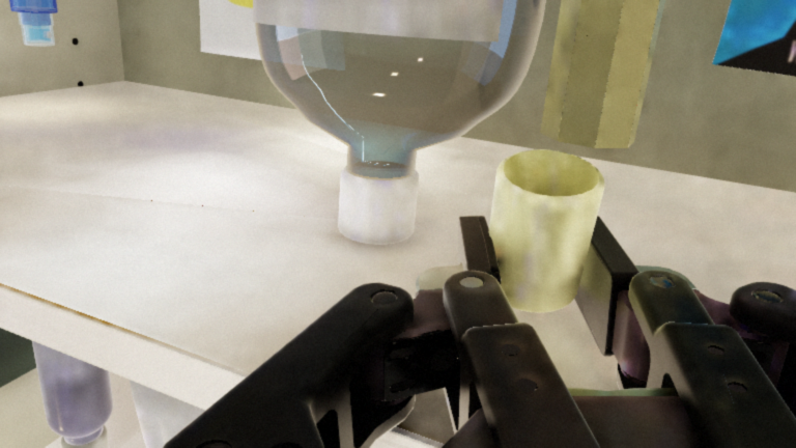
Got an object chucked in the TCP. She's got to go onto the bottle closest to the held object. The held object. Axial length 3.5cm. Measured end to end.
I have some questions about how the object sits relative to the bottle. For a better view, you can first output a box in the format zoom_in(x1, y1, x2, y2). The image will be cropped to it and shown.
zoom_in(400, 70, 660, 330)
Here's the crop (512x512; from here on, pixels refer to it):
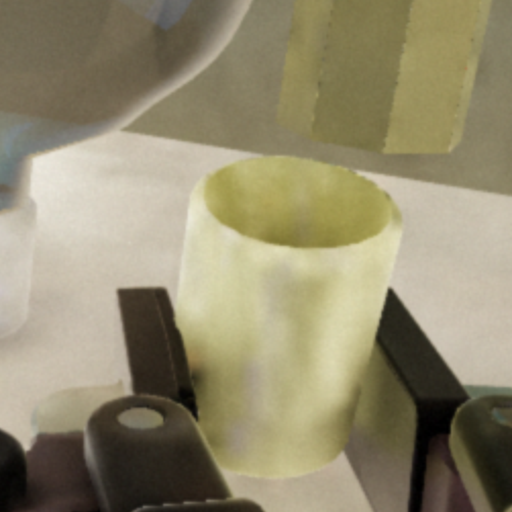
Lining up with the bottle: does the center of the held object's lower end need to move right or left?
right
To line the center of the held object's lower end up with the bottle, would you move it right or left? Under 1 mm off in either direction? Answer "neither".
right
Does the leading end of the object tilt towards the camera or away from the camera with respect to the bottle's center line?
towards
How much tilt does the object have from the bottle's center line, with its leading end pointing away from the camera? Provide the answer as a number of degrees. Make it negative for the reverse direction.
-14
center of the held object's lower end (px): x=296, y=199
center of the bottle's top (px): x=367, y=132
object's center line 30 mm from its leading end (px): x=265, y=396
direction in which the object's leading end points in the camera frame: [-0.01, -0.82, -0.57]
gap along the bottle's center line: 9.0 mm
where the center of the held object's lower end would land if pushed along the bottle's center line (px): x=308, y=125
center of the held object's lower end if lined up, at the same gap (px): x=353, y=207
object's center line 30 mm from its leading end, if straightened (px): x=258, y=425
